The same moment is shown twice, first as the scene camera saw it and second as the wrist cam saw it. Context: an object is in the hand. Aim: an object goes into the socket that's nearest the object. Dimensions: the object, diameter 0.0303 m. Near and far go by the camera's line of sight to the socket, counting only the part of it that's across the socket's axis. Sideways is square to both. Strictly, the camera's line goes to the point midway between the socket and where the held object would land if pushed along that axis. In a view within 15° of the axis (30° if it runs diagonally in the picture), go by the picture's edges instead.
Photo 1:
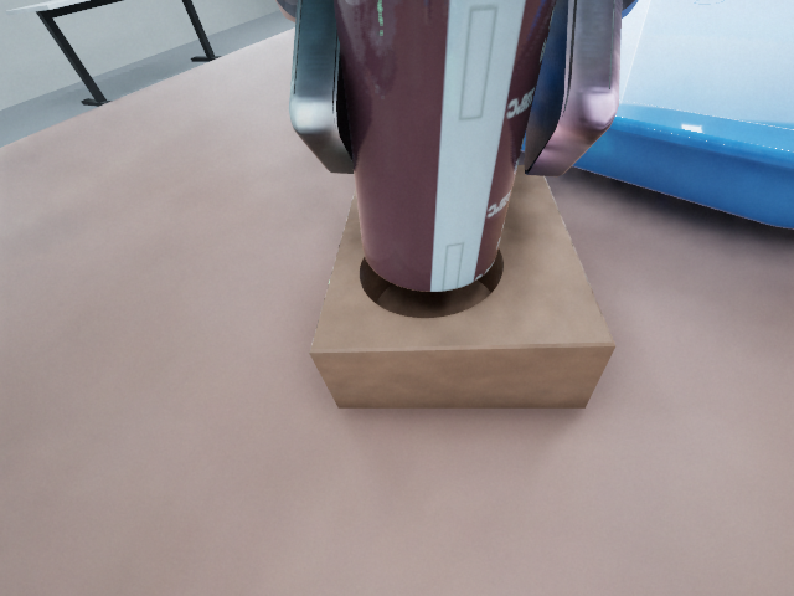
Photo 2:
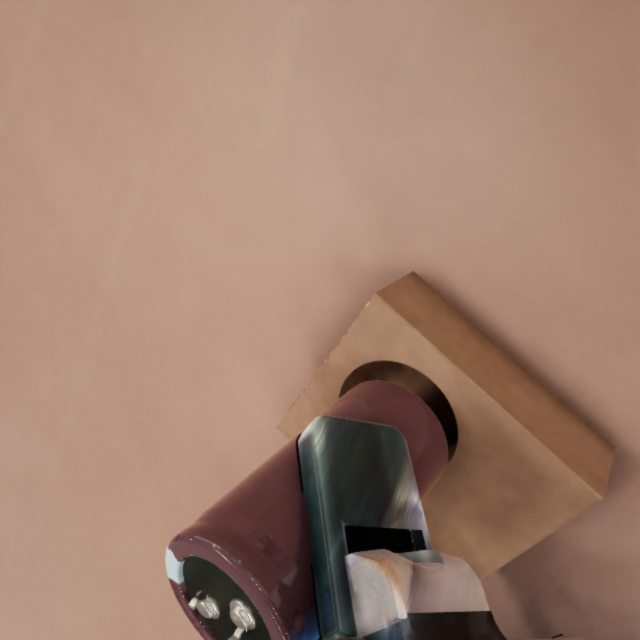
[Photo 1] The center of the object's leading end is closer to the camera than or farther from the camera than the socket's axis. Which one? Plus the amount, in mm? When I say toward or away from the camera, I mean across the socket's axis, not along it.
Farther, 2 mm

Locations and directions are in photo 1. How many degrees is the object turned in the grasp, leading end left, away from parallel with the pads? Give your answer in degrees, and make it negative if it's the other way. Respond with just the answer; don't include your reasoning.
0

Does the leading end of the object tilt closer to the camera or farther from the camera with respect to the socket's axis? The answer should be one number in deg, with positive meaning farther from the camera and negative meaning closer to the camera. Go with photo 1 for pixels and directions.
1

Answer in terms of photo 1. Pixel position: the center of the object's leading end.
(429, 246)

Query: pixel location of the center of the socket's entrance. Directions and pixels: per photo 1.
(429, 263)

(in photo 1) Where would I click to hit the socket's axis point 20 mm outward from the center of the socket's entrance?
(422, 185)

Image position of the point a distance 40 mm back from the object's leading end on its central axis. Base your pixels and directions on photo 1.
(440, 36)

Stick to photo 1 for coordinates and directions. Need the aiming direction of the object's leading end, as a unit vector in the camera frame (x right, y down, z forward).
[0.02, 0.68, 0.74]

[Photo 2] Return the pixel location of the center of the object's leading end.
(393, 432)

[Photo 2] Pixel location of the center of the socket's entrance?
(394, 421)

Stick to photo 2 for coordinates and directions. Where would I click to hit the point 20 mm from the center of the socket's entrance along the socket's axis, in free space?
(357, 460)

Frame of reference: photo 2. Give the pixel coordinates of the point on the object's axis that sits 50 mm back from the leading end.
(261, 571)

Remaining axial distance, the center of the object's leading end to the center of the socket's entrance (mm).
4 mm

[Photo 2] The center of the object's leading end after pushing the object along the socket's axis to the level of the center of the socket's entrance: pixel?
(399, 426)

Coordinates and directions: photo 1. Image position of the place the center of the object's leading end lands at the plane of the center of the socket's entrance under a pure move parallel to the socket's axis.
(430, 258)

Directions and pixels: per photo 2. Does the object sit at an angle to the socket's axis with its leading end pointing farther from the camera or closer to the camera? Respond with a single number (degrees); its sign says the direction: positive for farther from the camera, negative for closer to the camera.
-6
